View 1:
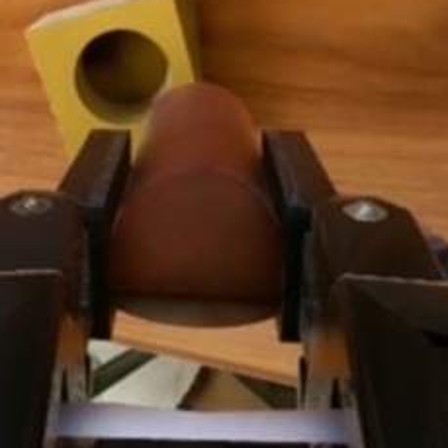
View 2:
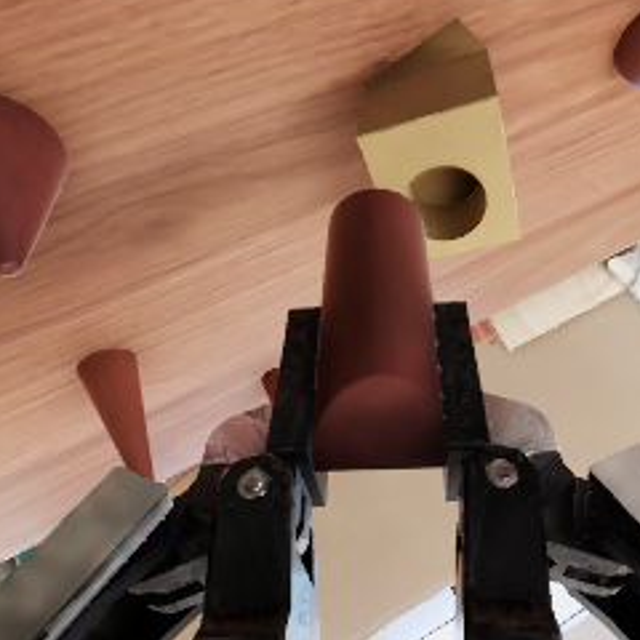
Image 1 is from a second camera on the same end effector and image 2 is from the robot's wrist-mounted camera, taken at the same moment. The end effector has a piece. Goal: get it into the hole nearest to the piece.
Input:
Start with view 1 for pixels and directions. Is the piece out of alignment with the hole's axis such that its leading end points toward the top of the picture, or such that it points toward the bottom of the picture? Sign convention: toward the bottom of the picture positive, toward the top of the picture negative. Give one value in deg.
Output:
1
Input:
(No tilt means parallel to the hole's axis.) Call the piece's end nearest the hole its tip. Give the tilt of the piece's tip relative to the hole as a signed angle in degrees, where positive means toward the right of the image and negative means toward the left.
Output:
+5°
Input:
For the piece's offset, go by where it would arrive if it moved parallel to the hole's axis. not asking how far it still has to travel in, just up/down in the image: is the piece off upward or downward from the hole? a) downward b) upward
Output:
a
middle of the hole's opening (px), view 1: (122, 78)
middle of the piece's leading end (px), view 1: (198, 135)
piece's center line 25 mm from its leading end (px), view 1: (197, 168)
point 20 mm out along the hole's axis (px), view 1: (120, 95)
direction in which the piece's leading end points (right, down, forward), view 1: [0.05, -0.35, 0.94]
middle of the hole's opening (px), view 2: (444, 205)
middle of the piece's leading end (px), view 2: (376, 231)
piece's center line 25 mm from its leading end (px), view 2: (377, 289)
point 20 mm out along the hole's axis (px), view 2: (445, 241)
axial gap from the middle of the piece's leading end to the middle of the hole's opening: 27.5 mm
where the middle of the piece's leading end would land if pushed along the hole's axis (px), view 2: (383, 181)
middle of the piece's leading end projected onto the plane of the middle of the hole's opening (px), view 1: (191, 107)
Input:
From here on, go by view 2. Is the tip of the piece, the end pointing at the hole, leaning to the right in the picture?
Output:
No
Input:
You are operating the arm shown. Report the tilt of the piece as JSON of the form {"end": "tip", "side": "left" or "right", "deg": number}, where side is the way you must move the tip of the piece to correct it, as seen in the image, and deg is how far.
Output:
{"end": "tip", "side": "right", "deg": 5}
